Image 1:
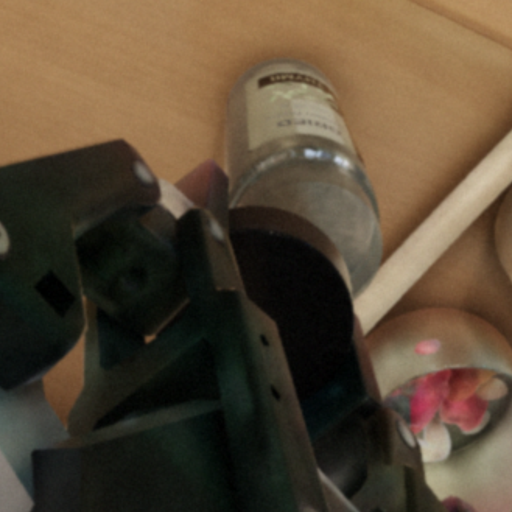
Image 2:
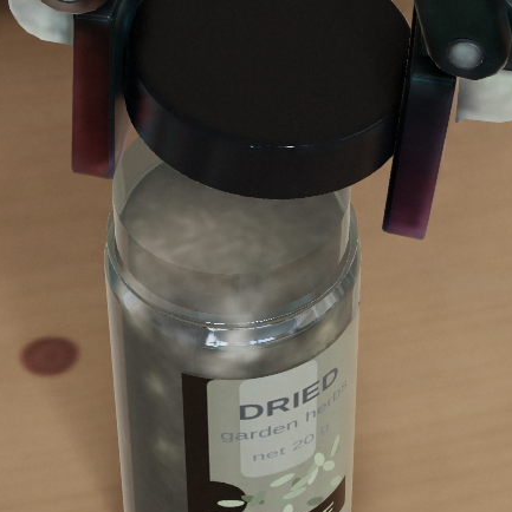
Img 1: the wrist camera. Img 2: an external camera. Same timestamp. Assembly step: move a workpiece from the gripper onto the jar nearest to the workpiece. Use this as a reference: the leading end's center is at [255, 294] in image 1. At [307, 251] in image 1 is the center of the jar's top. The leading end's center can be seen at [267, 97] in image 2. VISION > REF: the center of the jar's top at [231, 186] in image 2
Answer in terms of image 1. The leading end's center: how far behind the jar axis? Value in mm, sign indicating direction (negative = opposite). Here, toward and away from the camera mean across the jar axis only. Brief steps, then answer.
Image 1: leading end at [255, 294], jar at [307, 251]
Image 2: leading end at [267, 97], jar at [231, 186]
Let g be the gap along the axis, d the offset away from image 1's camera, and s the offset to the right in image 1
s ≈ -13.0 mm
In image 1 it looks 6.9 mm out along the axis: 0.55 g + 0.83 d + 0.05 s = 6.9
In image 2 it looks 5.7 mm across the axis (right is positive): -0.69 d - 0.72 s = 5.7
Solving: g = 5.7 mm, d = 5.3 mm
Answer: +5.3
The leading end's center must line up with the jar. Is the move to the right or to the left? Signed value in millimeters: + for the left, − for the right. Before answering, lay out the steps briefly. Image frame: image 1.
Leading end at [255, 294], jar at [307, 251]
Gap along the axis ≈ 5.8 mm
Pushed straight on, it lands at [254, 278]
Its miss has a component of 55.6 px to the left
Scale that way ≈ 4.27 px/mm
Offset = 55.6 / 4.27 = 13.0 mm
Answer: -13.0
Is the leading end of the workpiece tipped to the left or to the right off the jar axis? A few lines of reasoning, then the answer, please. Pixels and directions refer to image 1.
Leading end at [255, 294]
10 mm back along its center line: [253, 321]
If it were straight, that would be at [257, 323]
The difference has a component of 3.1 px to the left
At about 4.69 px/mm, that's 3.1 / 4.69 = 0.7 mm
Its tail end leans asin(0.7 / 10) = 4° that way, so its leading end points to the right
Answer: Right
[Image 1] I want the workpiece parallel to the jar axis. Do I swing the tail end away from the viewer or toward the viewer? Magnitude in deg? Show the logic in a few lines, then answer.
If it were straight, the workpiece would be seen about 36° from end-on
It's seen about 32° from end-on
Its tail end leans 36 - 32 = 4° toward the viewer, so its leading end points away from the viewer
Answer: 4° away
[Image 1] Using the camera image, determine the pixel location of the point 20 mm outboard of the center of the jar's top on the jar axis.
[317, 306]
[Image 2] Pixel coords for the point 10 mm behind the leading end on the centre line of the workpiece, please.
[273, 47]
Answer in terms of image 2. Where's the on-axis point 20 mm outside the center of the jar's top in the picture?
[229, 88]
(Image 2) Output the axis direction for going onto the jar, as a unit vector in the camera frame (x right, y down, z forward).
[0.01, 0.62, 0.79]
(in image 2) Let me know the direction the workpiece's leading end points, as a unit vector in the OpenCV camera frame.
[-0.08, 0.62, 0.78]
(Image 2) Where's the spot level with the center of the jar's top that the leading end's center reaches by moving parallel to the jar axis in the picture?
[267, 125]
